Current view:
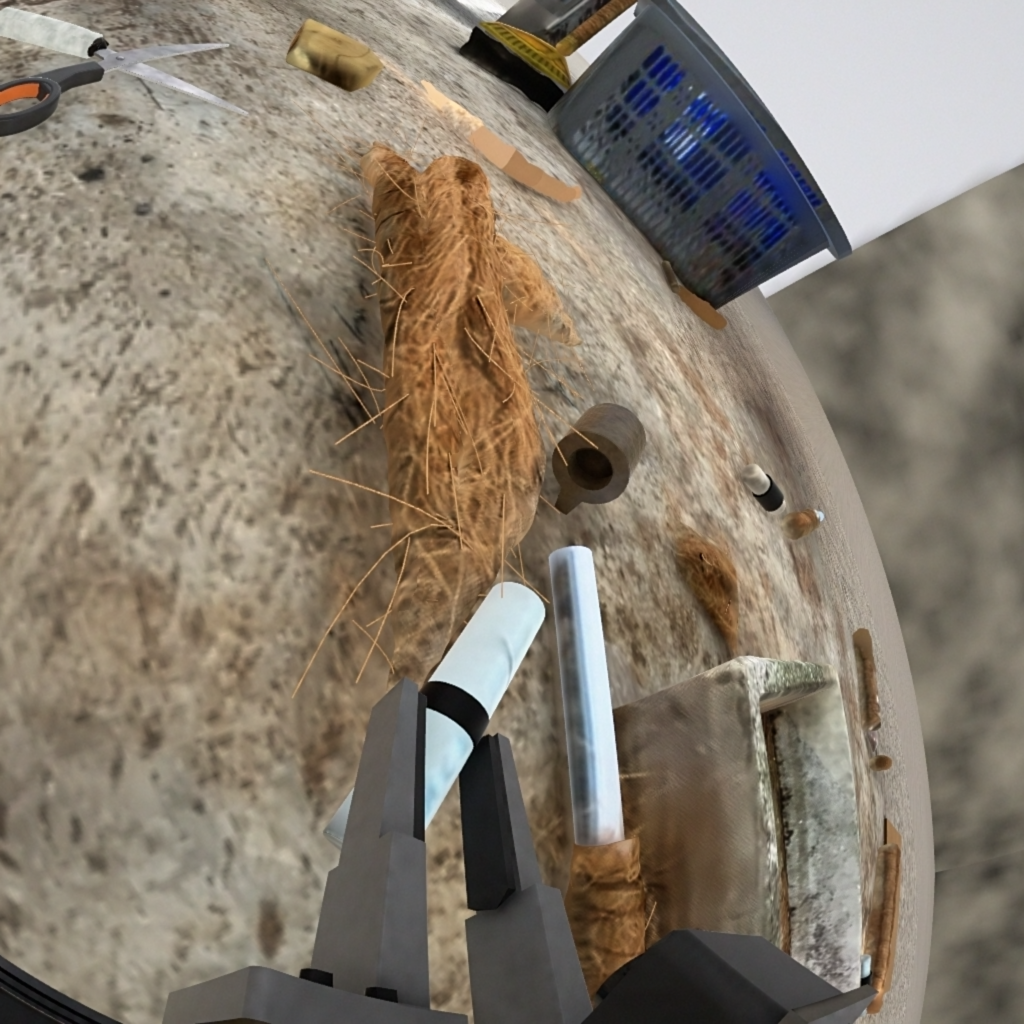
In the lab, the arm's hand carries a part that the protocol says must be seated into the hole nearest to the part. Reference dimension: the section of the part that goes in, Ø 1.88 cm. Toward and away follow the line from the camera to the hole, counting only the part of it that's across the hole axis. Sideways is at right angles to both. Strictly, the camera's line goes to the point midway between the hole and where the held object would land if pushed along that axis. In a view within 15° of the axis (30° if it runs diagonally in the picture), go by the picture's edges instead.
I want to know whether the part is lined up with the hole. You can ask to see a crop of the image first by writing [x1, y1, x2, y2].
[360, 380, 840, 860]
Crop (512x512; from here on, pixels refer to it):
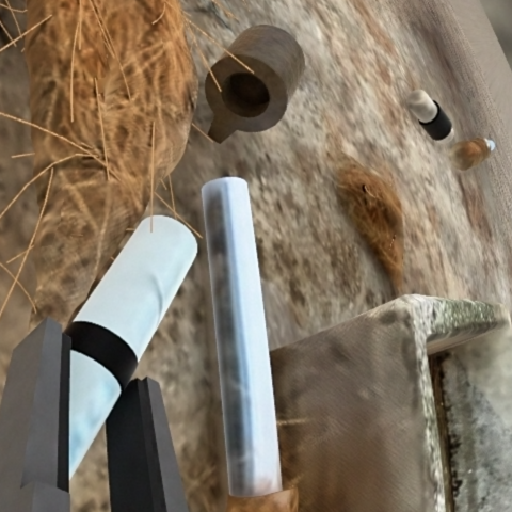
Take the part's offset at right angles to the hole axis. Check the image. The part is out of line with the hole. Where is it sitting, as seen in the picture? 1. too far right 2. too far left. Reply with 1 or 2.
1
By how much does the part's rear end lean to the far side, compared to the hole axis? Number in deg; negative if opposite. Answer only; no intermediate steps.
-1
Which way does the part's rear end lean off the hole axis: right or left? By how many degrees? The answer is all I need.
1° right
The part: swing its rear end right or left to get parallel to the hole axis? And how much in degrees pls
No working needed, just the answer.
1° left
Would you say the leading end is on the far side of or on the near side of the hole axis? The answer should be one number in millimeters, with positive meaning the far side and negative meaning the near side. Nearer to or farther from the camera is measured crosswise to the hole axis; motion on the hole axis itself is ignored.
2.0
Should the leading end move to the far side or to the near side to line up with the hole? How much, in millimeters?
2.0 mm to the near side
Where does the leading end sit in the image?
[167, 240]
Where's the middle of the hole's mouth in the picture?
[244, 95]
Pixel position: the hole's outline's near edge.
[256, 76]
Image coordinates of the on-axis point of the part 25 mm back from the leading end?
[131, 299]
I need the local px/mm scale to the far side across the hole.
2.0
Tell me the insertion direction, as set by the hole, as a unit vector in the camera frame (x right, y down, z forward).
[0.41, -0.51, 0.75]
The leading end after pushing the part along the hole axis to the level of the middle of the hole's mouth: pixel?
[252, 104]
